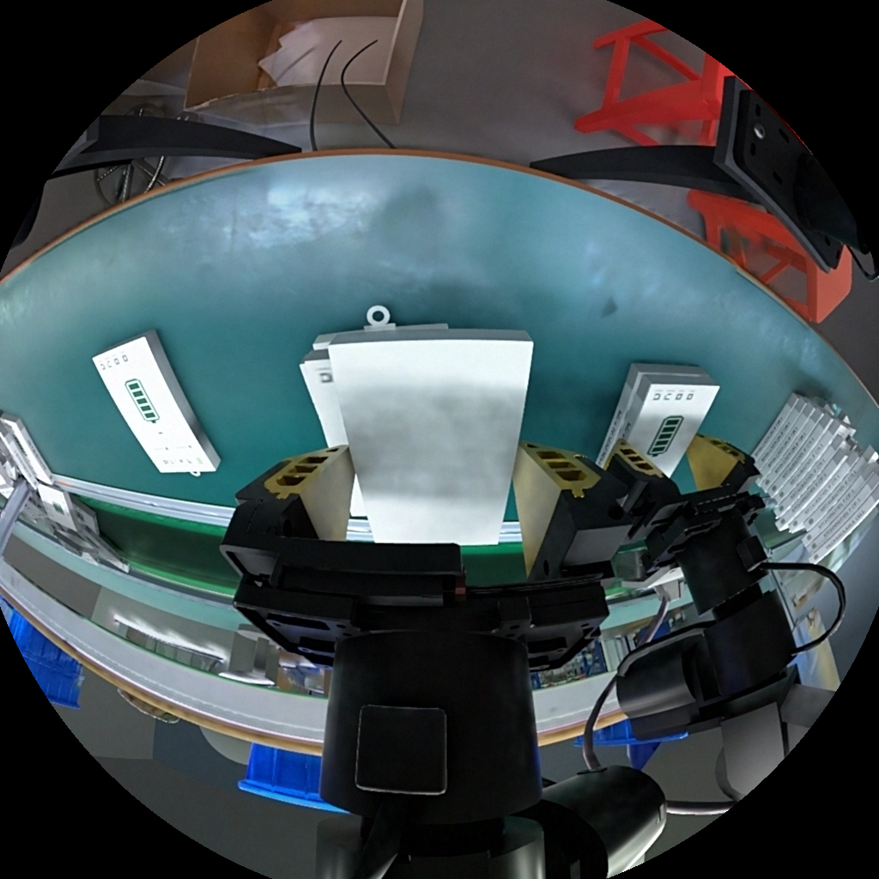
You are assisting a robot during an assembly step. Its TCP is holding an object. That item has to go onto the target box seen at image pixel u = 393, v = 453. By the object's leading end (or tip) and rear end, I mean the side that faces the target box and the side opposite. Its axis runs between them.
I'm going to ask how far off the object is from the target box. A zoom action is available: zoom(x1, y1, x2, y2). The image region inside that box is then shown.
zoom(210, 150, 700, 640)
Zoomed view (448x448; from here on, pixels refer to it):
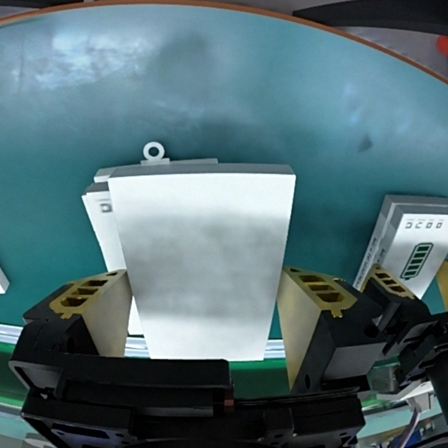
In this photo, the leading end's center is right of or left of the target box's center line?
right
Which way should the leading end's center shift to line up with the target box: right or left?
left
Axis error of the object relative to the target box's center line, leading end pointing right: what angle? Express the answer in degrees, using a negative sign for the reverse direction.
3.6
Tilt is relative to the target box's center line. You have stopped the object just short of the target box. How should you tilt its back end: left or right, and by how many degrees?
Right, 3.6°
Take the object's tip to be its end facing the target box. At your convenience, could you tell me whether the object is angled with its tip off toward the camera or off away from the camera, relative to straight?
Away
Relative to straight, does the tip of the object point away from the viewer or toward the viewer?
away
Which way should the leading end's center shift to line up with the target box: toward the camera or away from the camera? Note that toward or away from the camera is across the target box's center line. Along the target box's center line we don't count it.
away
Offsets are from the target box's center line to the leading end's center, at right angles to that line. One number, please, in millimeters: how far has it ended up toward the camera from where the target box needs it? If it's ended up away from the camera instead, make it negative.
+21.7 mm
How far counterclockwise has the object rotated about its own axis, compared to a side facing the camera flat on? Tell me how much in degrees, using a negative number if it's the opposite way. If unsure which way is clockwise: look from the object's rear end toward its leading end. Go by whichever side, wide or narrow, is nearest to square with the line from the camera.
2.5
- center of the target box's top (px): (167, 277)
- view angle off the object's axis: 41.2°
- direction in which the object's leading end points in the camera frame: [0.00, -0.62, 0.78]
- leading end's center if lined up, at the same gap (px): (165, 302)
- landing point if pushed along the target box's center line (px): (203, 252)
